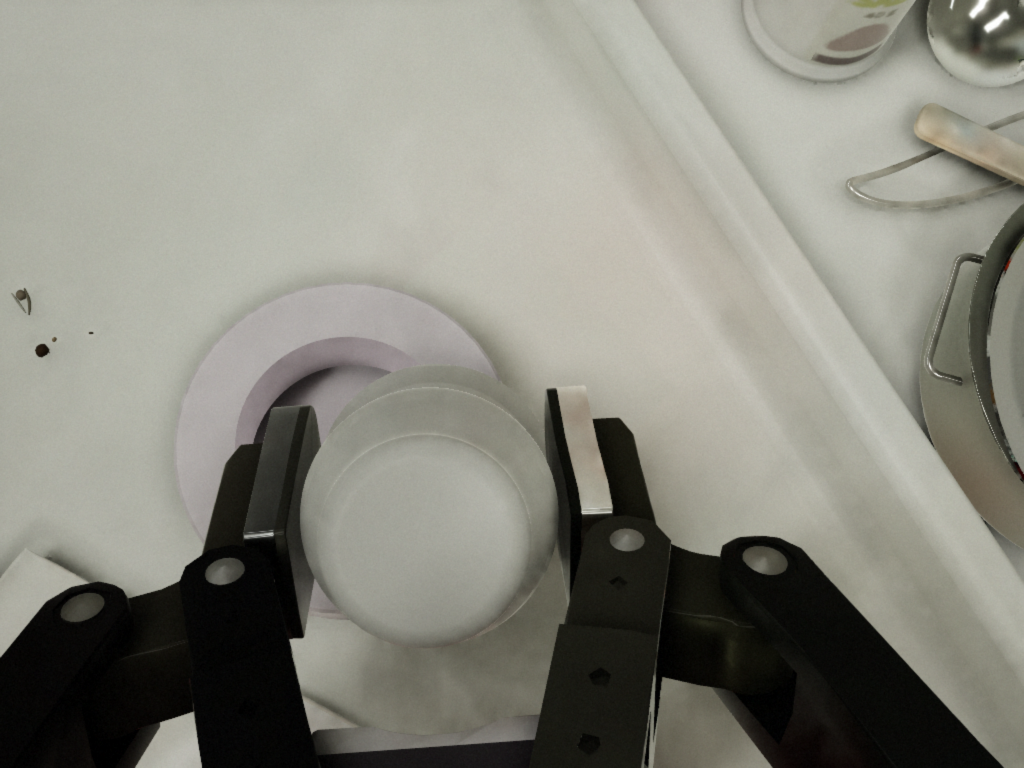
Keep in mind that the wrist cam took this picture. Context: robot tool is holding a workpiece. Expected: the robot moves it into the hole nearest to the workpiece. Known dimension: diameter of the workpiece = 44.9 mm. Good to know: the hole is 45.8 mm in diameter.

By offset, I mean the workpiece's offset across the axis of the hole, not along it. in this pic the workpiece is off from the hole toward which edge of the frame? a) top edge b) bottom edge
b

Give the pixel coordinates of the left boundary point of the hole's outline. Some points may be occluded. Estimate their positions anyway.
x=235, y=439

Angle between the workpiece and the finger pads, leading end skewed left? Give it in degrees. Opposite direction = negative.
0

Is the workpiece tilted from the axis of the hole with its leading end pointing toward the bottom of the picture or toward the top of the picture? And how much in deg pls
16° up

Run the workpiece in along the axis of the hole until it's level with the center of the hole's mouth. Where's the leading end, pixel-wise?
x=435, y=499

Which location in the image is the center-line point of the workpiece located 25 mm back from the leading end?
x=433, y=499

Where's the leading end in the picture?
x=437, y=481

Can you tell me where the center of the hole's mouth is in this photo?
x=346, y=441

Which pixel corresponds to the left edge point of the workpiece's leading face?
x=318, y=479

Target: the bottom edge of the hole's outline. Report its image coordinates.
x=341, y=550

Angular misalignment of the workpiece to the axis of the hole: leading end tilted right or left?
Right

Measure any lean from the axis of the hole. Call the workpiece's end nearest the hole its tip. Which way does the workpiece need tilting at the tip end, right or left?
Left

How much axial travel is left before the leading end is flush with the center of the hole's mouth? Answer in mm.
Can't tell exactly from nearly end-on: about 1 to 26 mm. A side view would help.

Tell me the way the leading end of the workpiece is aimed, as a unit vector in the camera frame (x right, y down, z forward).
[-0.04, -0.03, 1.00]
